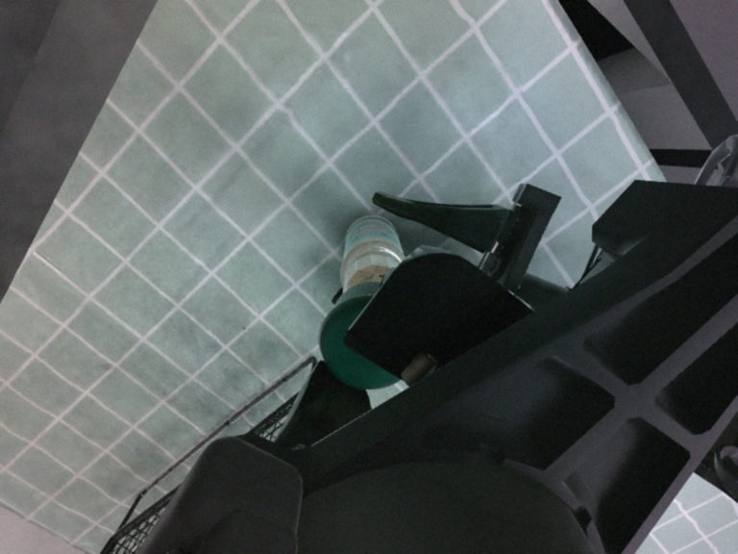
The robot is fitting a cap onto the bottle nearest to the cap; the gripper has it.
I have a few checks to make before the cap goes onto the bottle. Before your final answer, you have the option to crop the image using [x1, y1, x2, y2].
[290, 260, 420, 390]
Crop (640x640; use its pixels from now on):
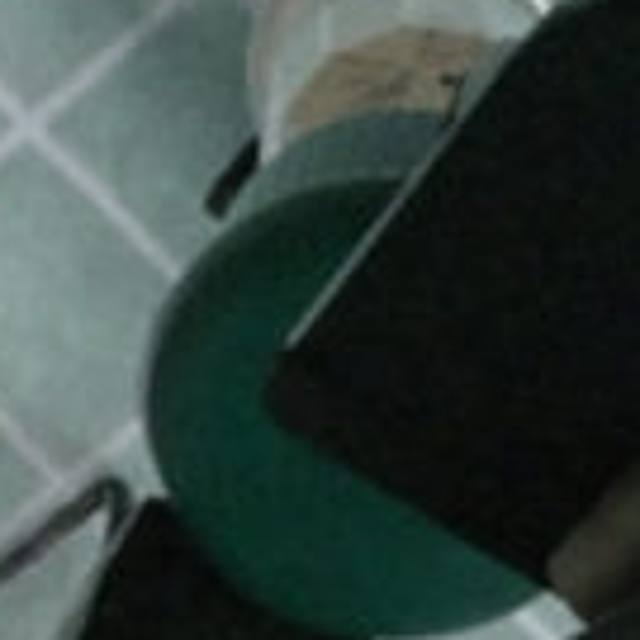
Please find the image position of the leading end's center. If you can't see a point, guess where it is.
(410, 294)
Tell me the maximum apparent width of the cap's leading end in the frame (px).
400 px
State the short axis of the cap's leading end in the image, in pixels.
363 px
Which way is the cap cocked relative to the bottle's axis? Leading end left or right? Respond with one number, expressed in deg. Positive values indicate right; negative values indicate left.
+4
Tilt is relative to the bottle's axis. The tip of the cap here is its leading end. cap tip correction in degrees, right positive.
-4
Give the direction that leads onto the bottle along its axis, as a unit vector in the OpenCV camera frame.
[-0.02, -0.34, 0.94]
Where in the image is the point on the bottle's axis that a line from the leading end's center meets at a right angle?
(433, 271)
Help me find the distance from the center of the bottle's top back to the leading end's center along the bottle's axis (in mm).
21.2 mm
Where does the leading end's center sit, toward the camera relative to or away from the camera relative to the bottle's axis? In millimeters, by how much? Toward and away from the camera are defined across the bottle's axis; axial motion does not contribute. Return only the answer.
away, 2.0 mm
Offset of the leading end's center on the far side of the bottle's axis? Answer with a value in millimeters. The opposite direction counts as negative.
+2.0
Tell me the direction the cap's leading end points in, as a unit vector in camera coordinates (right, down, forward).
[0.05, -0.31, 0.95]
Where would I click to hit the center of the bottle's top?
(424, 172)
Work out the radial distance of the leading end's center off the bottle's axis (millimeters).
2.9 mm
